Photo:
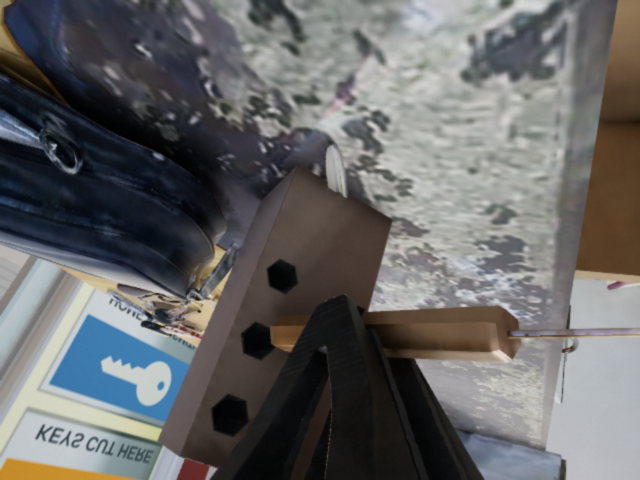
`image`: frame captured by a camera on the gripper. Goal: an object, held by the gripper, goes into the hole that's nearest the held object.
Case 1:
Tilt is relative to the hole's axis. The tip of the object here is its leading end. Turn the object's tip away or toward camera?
away
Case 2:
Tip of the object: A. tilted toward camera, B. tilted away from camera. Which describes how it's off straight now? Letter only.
A
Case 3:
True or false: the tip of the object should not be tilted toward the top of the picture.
True
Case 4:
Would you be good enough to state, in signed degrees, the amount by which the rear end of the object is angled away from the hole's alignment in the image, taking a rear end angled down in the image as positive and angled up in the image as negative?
+7°
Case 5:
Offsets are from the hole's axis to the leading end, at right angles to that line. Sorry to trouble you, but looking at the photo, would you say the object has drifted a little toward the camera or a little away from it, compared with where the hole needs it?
away
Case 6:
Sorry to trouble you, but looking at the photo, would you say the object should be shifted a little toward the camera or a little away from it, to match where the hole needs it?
toward
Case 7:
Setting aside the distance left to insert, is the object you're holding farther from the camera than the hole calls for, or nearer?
Farther
